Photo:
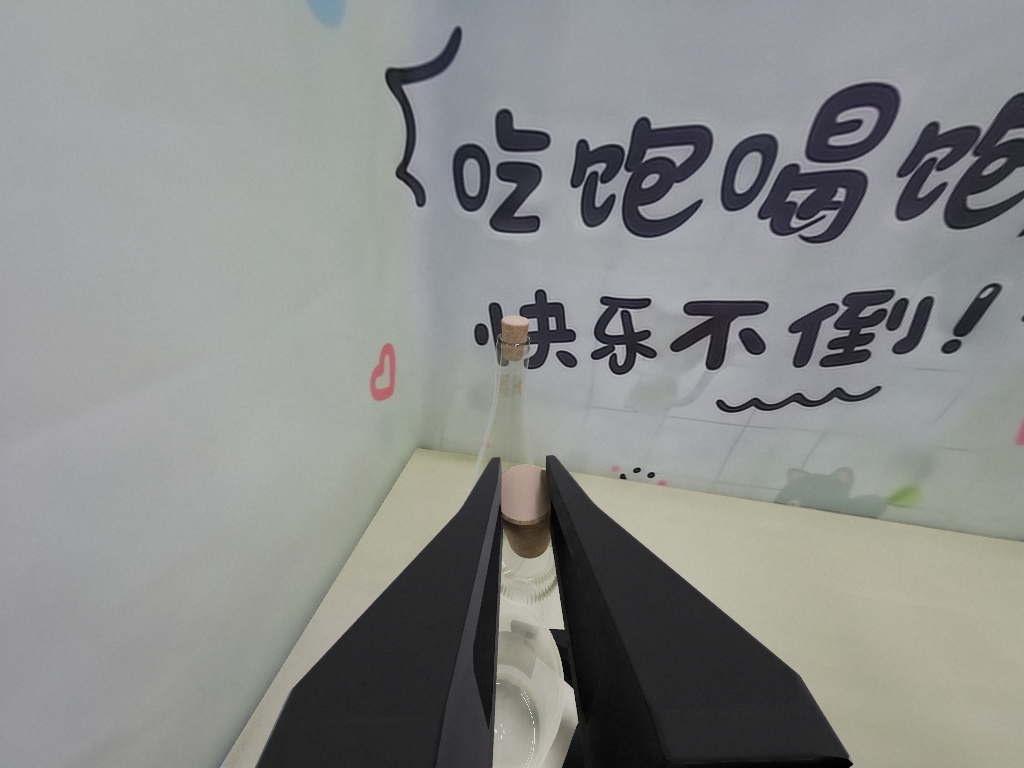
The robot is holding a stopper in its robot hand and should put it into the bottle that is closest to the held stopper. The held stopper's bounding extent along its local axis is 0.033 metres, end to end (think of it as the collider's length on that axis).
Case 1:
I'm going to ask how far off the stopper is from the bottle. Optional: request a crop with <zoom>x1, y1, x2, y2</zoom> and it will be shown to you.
<zoom>430, 450, 620, 640</zoom>
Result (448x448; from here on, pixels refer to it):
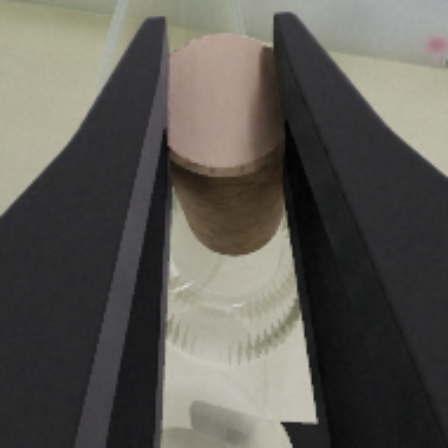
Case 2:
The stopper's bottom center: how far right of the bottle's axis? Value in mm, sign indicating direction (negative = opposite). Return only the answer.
0.5
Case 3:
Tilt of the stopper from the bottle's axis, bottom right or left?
right
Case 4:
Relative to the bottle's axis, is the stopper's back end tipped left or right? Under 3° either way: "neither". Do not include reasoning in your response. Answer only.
left
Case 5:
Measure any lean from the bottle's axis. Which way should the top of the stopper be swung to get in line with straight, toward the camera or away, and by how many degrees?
Away from the camera, 8°
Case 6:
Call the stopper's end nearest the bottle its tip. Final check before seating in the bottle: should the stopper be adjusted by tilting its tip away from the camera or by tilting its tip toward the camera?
It should be adjusted by tilting its tip 8° toward the camera.
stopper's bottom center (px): [234, 206]
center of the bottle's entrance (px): [228, 227]
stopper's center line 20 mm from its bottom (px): [228, 145]
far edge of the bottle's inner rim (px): [236, 171]
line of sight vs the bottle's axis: 31°
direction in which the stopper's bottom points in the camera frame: [0.08, 0.78, 0.62]
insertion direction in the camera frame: [-0.06, 0.85, 0.52]
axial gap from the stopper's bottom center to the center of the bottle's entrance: 5.5 mm
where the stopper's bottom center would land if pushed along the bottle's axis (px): [231, 225]
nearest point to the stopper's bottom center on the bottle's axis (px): [230, 208]
